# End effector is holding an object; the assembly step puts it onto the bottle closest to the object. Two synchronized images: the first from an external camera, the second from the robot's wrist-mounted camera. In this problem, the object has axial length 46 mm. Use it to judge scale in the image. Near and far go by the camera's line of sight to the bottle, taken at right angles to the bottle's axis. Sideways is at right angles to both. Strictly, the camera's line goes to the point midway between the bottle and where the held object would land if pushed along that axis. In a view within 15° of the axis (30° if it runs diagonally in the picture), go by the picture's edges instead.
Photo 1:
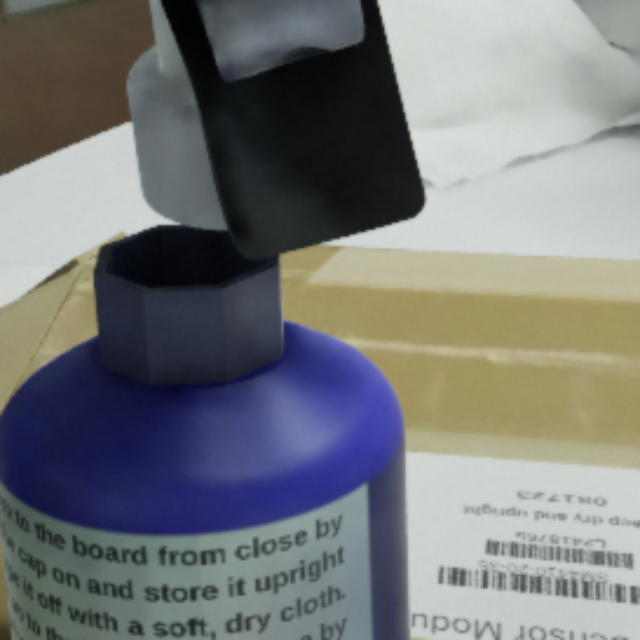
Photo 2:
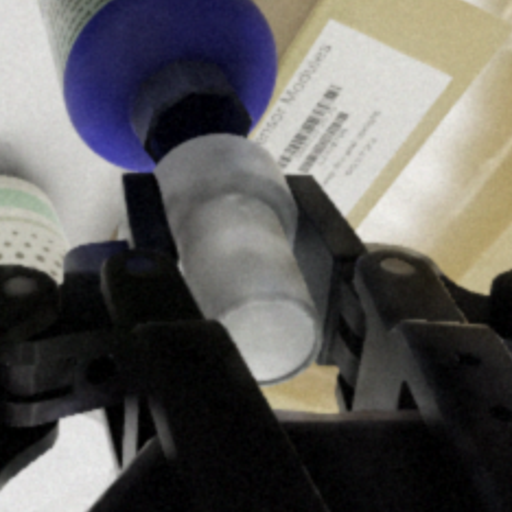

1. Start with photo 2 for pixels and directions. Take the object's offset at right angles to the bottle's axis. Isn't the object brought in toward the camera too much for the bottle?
No
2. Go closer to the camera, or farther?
Closer.
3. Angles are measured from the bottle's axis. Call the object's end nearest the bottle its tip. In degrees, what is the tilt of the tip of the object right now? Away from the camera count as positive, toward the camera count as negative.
+9°
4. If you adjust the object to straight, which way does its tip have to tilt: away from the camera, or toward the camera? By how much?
Toward the camera, 9 degrees
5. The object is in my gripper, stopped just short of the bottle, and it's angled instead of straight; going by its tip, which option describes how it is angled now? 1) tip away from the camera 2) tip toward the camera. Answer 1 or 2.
1
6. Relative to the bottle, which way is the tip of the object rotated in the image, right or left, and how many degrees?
Right, 4 degrees
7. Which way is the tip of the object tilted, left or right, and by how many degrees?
Right, 4 degrees
